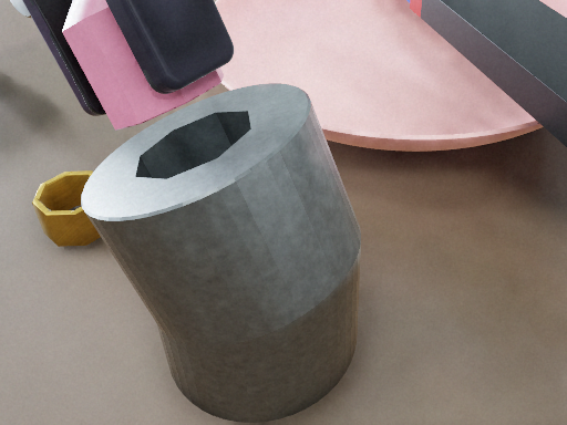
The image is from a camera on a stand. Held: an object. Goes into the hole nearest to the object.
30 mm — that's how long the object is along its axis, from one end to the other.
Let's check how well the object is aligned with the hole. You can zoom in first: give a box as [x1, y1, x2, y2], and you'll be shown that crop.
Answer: [110, 0, 350, 240]
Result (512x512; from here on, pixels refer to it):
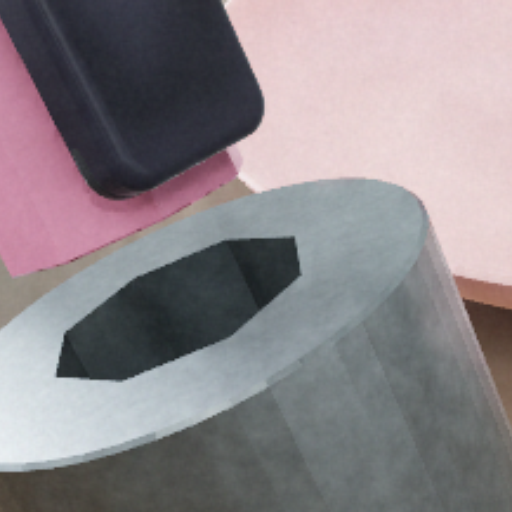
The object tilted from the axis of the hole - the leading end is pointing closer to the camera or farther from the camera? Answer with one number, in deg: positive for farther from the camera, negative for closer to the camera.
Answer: -10
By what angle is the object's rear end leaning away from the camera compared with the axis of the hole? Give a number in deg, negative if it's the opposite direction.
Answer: +10
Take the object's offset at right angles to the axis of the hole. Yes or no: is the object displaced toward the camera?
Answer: Yes
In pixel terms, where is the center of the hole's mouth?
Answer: (177, 305)
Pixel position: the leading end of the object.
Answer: (131, 219)
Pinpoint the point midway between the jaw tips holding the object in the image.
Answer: (104, 191)
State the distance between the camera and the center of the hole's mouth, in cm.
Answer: 16.8 cm
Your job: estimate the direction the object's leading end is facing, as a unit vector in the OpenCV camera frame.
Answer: [0.40, 0.86, 0.32]
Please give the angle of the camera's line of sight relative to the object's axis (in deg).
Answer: 84
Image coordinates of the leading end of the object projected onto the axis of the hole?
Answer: (130, 211)
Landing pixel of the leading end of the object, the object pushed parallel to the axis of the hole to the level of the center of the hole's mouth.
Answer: (180, 314)
